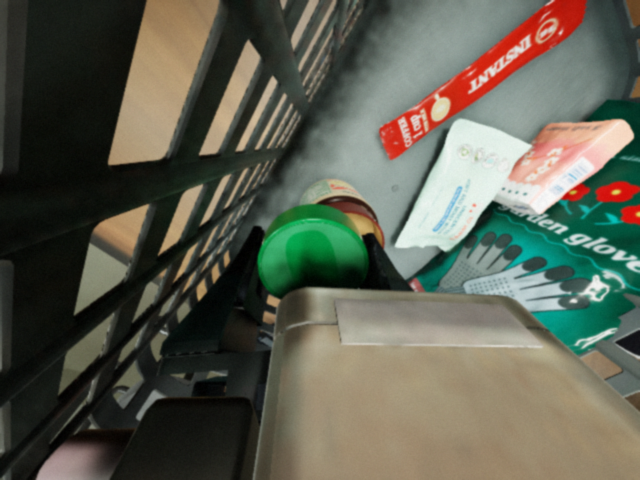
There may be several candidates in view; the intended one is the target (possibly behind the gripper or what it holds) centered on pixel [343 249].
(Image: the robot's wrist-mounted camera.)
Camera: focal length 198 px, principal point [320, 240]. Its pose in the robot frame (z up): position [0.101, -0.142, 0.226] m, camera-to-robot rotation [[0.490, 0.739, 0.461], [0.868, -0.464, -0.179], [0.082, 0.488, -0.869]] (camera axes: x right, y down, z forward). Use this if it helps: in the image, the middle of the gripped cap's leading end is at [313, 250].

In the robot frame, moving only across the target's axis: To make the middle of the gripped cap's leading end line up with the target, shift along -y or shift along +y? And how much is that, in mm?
17.9 mm +y
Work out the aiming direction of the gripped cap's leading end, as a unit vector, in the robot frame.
[0.00, 0.04, -1.00]
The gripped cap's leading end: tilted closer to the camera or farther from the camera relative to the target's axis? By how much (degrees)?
0.4 degrees closer
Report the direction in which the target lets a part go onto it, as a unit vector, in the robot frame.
[0.00, 0.00, -1.00]
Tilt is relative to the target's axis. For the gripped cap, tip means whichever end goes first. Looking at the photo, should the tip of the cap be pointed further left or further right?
It should be pointed further left.
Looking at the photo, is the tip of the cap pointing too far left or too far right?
It's pointing too far right.
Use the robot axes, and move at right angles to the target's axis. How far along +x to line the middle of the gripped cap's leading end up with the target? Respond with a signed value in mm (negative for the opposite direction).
12.6
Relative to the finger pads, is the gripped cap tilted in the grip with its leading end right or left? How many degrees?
0.1 degrees right
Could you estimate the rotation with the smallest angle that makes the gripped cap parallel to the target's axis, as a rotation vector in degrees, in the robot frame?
[-2, 0, 0]
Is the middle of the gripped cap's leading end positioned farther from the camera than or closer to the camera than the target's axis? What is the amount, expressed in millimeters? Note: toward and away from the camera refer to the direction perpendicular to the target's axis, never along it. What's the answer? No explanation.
6.6 mm closer
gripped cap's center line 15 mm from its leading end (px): [313, 264]
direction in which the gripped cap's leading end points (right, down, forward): [-0.05, -0.50, 0.86]
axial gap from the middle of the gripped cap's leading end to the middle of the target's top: 2.8 mm
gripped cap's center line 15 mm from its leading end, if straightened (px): [314, 263]
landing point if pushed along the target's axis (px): [313, 248]
